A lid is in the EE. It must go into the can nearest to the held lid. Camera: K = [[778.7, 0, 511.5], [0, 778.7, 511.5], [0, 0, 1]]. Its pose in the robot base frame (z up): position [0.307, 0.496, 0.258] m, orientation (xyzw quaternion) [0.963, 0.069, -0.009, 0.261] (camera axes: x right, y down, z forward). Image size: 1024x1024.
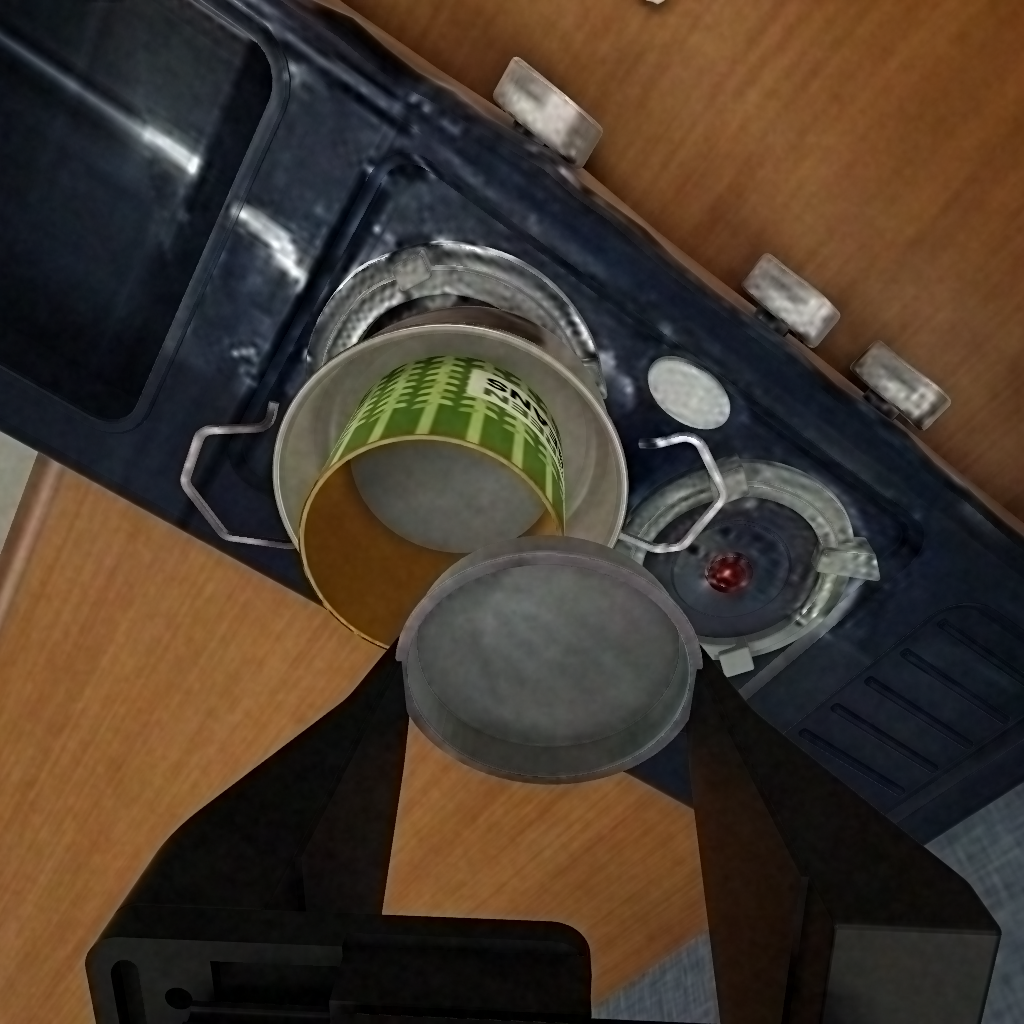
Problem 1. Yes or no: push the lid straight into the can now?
No. Shift the lid 28.6 mm left and 7.2 mm closer to the camera. Then slide it straight in.

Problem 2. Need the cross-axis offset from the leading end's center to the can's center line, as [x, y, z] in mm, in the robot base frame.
[-28.6, 7.1, 0.0]

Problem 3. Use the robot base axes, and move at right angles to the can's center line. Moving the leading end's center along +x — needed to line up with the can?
No

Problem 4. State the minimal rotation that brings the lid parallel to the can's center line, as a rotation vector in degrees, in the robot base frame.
[-1, -1, 0]

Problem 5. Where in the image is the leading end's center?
(547, 646)

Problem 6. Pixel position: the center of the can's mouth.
(432, 556)

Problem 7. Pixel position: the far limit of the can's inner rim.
(423, 655)

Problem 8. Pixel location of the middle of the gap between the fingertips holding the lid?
(552, 663)

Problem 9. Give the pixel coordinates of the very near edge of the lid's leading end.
(568, 535)

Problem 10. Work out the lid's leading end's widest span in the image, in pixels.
269

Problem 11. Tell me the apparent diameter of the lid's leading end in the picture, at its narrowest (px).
206

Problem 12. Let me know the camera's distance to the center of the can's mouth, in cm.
18.4 cm

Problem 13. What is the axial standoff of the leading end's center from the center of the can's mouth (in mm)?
18.2
